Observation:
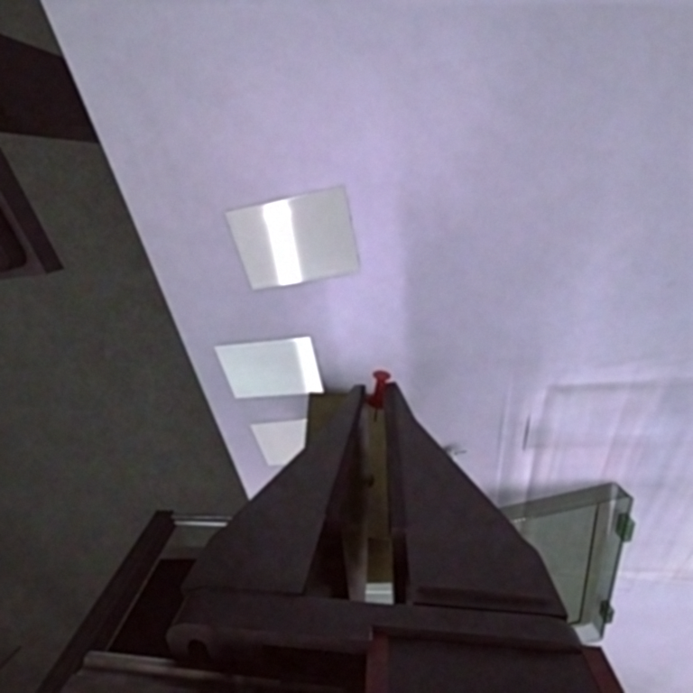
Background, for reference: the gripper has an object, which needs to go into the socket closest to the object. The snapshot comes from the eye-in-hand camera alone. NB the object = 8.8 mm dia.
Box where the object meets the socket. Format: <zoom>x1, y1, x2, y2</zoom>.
<zoom>280, 330, 460, 510</zoom>
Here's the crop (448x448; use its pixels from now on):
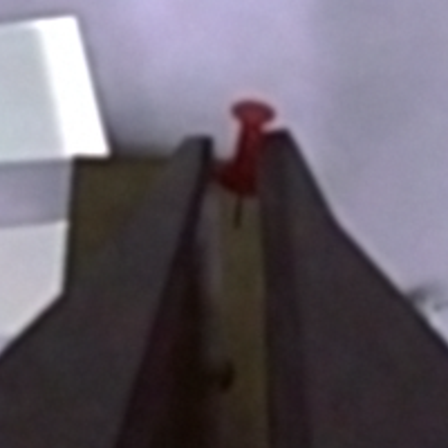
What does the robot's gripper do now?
Tilt the object's back end 5 degrees toward the camera, pivoting on its leading end. Shift the object 2.0 mm left and 1.6 mm away from the camera. Then slide it straight in.
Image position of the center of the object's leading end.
(236, 231)
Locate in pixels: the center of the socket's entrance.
(204, 370)
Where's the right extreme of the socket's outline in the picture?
(235, 376)
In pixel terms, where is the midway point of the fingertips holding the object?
(245, 204)
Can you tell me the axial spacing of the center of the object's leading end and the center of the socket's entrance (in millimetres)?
34.7
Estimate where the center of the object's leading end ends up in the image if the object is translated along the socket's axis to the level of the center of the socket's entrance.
(214, 379)
